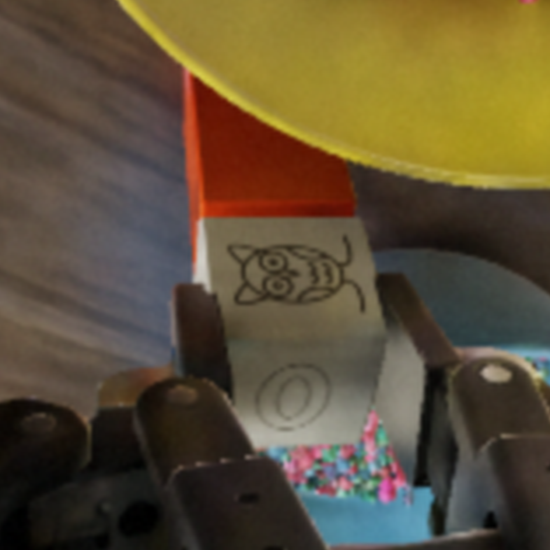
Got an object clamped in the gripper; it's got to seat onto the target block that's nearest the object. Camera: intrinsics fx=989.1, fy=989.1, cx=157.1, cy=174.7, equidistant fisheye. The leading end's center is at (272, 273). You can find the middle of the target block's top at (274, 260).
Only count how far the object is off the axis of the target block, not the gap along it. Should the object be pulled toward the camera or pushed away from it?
pulled
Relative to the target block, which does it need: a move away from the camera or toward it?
toward
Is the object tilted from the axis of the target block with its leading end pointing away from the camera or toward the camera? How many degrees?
0°
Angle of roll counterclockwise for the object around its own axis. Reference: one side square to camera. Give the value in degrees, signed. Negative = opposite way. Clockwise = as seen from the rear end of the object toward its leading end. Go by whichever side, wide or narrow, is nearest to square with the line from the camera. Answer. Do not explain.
-13
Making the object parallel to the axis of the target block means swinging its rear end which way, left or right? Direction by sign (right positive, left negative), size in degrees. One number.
-1
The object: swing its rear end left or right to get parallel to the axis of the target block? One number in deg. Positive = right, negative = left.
-1
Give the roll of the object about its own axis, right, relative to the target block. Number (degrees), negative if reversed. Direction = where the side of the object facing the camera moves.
2
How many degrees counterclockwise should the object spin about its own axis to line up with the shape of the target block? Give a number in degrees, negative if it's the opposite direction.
2
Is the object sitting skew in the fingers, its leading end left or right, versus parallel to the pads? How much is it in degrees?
Right, 1°
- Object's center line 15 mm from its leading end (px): (282, 333)
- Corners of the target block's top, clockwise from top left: (199, 203), (358, 200), (339, 310), (195, 314)
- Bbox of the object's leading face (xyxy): [189, 214, 361, 327]
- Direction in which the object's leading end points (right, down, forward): [-0.04, -0.63, 0.77]
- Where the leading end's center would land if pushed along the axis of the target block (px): (271, 267)
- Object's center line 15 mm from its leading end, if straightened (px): (281, 333)
